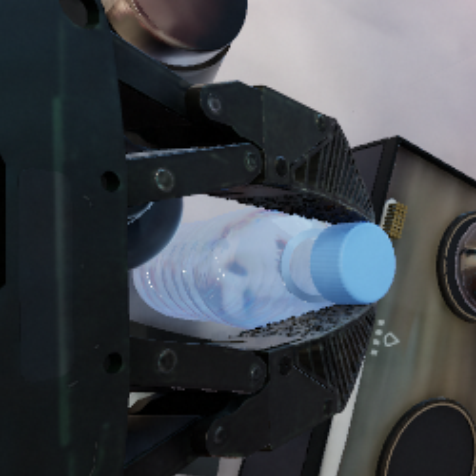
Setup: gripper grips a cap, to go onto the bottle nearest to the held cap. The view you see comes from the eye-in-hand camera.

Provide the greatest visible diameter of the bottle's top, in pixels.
61 px

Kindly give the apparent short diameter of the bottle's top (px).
56 px

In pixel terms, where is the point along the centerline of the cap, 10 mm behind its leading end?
(362, 263)

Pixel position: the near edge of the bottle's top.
(301, 266)

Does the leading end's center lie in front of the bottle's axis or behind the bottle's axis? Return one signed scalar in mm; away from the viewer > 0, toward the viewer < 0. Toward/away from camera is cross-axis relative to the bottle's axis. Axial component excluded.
-8.8

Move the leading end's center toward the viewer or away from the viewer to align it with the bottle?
Away

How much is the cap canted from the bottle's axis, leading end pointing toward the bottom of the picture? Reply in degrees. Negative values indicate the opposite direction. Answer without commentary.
0

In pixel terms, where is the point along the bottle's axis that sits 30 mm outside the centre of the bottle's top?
(374, 263)

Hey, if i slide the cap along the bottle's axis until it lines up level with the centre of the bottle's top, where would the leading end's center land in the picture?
(311, 265)

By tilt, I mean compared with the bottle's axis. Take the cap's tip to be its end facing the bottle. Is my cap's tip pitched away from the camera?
No.

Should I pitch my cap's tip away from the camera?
Yes.

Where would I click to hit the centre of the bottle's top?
(331, 265)

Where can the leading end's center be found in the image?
(341, 263)
